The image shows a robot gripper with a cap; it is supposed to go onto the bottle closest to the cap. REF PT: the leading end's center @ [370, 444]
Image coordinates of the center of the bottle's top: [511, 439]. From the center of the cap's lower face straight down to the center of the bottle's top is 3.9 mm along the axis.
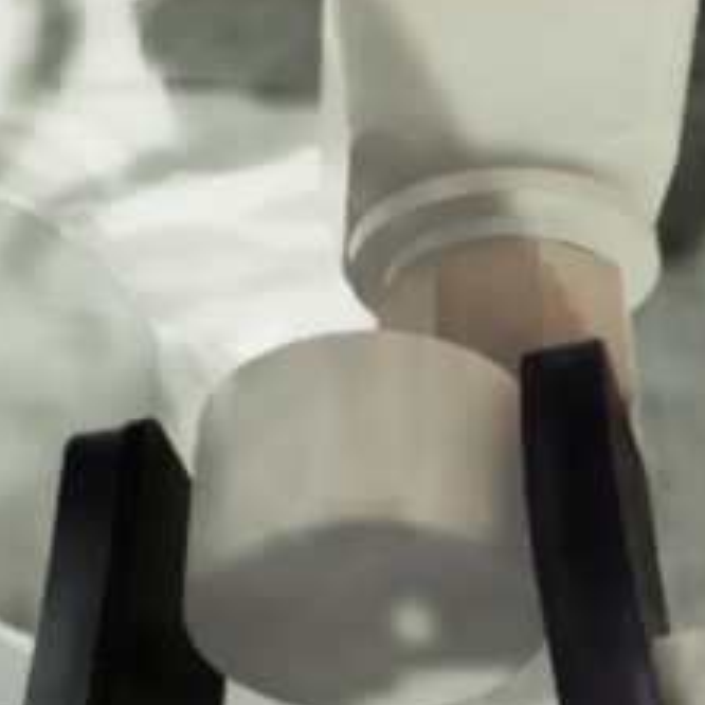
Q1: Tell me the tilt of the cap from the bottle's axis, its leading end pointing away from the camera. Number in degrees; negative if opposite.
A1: 12

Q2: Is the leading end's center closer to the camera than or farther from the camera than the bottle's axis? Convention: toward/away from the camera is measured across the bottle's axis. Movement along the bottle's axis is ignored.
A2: closer
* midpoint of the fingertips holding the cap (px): [363, 436]
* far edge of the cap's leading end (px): [377, 543]
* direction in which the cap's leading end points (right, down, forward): [0.00, -0.69, 0.72]
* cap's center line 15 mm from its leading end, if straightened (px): [369, 612]
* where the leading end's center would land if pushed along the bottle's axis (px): [370, 403]
